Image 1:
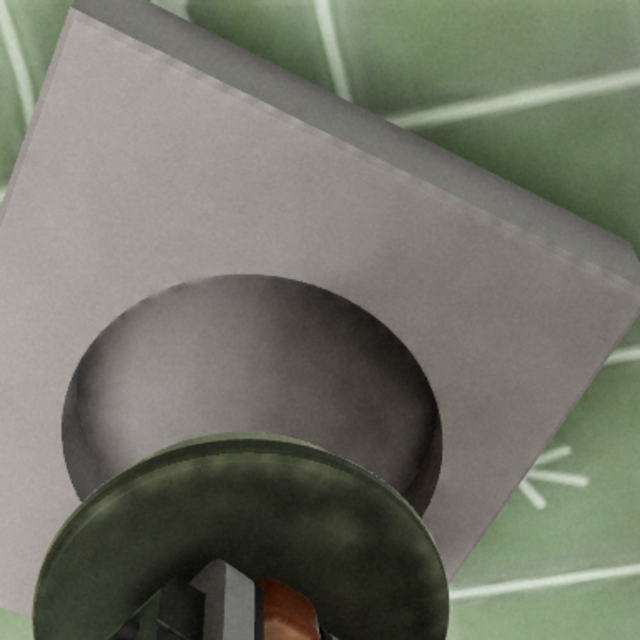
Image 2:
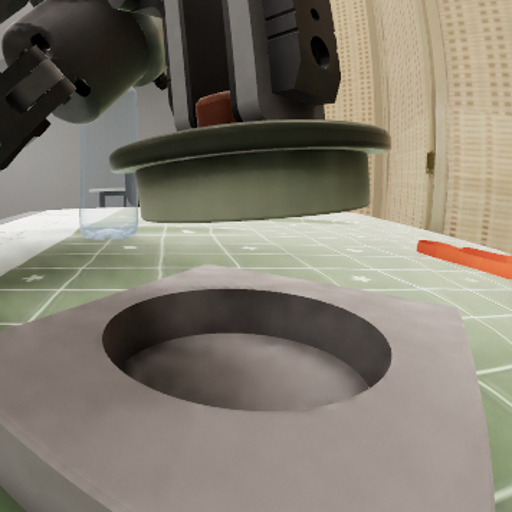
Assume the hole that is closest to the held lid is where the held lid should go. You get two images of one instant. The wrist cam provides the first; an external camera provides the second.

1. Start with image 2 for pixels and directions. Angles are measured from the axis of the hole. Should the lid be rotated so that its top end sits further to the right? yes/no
yes

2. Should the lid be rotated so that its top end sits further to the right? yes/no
yes

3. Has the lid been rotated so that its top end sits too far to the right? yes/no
no

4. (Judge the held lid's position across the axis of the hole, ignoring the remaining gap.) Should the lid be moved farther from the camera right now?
No

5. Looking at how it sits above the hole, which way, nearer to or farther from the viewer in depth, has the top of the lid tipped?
Toward the viewer

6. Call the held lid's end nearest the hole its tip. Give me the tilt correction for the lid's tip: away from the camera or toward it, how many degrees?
Toward the camera, 2°

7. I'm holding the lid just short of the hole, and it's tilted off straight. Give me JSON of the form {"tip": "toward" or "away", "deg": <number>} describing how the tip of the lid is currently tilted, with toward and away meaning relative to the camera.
{"tip": "away", "deg": 2}
